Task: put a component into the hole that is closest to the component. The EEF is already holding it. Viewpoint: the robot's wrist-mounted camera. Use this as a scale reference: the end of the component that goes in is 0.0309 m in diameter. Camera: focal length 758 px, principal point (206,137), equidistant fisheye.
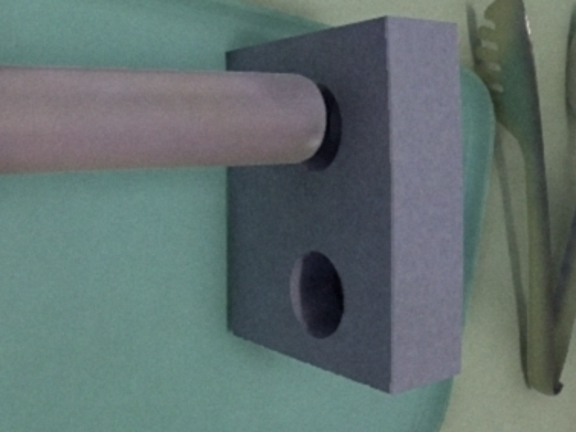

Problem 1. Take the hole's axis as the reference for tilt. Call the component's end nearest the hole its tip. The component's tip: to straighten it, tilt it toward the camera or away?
Toward, by 4°.

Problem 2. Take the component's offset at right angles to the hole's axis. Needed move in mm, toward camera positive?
-11 mm

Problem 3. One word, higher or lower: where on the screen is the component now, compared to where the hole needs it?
higher

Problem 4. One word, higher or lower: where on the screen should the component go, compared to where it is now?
lower
